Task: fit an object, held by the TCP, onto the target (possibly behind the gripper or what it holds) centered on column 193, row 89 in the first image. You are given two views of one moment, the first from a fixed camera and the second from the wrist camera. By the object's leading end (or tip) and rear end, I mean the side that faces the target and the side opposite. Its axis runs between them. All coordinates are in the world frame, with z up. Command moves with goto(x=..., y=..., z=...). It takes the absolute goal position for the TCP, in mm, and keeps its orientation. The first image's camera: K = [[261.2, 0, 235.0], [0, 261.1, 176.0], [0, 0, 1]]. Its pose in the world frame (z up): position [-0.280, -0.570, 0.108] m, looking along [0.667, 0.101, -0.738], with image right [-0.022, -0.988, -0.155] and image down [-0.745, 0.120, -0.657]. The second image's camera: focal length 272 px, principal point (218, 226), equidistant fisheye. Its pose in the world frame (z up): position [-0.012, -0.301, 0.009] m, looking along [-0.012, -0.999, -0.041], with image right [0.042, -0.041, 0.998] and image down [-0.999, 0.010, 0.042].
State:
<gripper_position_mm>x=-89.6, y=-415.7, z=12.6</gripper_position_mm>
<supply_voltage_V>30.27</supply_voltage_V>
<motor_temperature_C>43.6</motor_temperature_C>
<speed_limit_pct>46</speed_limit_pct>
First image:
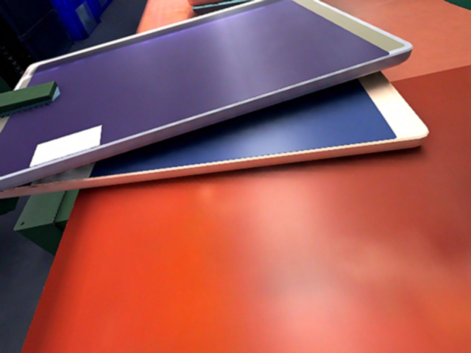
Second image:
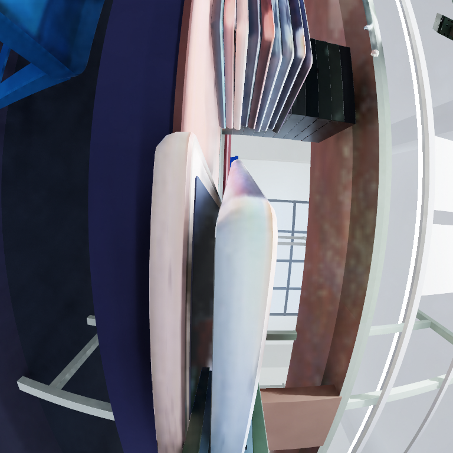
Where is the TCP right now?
x=-89.6, y=-415.7, z=12.6
